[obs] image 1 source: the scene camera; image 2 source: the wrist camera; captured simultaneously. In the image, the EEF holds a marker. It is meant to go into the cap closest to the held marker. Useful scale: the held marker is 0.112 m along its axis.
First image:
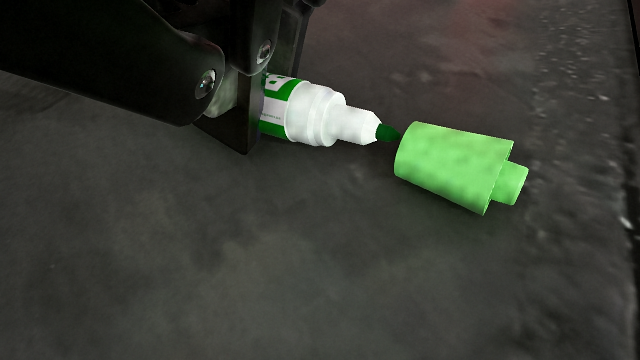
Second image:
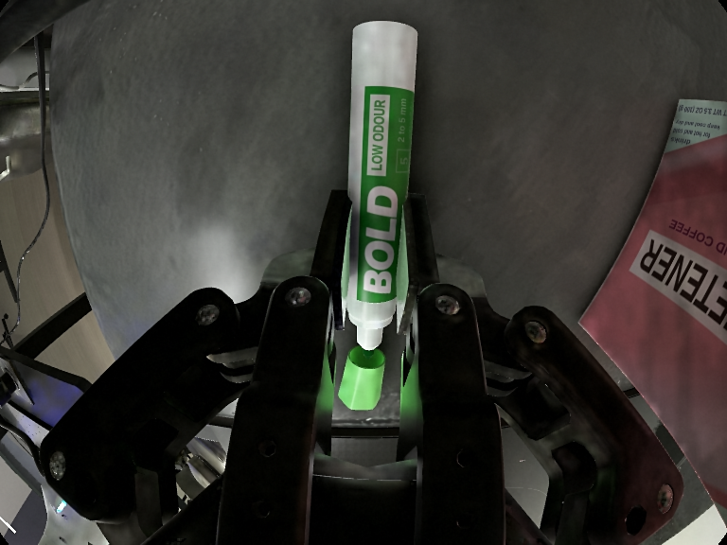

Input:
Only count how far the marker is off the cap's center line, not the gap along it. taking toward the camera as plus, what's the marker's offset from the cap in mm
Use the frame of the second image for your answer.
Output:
+3.4 mm

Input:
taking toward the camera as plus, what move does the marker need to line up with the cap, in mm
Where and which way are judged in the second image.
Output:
-3.4 mm

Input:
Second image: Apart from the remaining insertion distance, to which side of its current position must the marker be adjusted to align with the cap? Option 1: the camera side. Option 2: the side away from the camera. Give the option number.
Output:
2

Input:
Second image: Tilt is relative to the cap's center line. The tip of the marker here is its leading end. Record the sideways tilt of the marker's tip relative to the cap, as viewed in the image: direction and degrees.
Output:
Right, 6°
